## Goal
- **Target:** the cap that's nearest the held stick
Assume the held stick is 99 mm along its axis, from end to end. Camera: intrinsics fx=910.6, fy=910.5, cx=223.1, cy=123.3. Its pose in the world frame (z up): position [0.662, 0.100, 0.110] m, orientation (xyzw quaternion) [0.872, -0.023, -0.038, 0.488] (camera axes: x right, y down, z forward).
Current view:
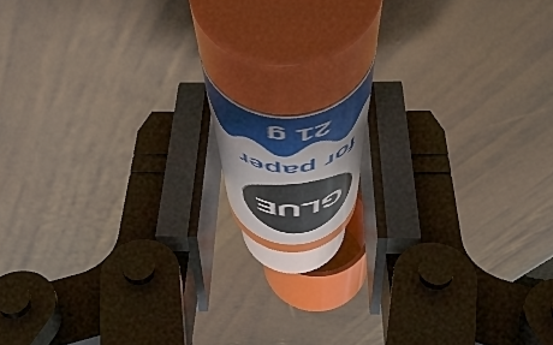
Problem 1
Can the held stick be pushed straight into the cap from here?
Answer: No. Swing the held stick's tail end 5.0° farther from the camera, pivoting on its leading end. Shift the held stick 0.55 cm right and 0.22 cm farther from the camera. Then push it straight in.
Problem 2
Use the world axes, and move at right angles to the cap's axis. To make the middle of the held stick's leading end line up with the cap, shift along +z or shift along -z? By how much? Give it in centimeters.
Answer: 0.22 cm -z
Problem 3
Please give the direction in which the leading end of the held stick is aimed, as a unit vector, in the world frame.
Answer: [0.00, -1.00, -0.09]
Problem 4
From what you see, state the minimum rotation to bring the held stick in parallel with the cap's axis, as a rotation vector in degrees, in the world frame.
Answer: [-5, 0, 0]
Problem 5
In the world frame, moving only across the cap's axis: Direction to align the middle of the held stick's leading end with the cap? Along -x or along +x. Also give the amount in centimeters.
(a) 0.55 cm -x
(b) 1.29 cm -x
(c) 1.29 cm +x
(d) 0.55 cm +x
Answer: d
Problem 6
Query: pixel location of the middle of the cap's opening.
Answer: (316, 223)
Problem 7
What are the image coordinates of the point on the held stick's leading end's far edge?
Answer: (293, 176)
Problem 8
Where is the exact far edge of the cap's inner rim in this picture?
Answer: (315, 177)
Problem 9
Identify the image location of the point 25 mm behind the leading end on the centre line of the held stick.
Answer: (291, 183)
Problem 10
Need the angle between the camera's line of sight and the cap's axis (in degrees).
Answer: 25.4
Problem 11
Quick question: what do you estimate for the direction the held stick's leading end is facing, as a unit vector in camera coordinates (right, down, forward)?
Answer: [0.08, 0.45, 0.89]
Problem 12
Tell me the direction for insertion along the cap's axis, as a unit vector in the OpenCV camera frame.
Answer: [0.08, 0.52, 0.85]
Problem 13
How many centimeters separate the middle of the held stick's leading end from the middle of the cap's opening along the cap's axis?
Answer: 0.42 cm
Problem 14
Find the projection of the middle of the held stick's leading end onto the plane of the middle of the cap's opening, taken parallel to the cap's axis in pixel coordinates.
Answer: (293, 231)
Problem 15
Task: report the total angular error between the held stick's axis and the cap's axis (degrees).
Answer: 5.0
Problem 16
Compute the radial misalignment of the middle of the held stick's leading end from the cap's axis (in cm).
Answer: 0.59
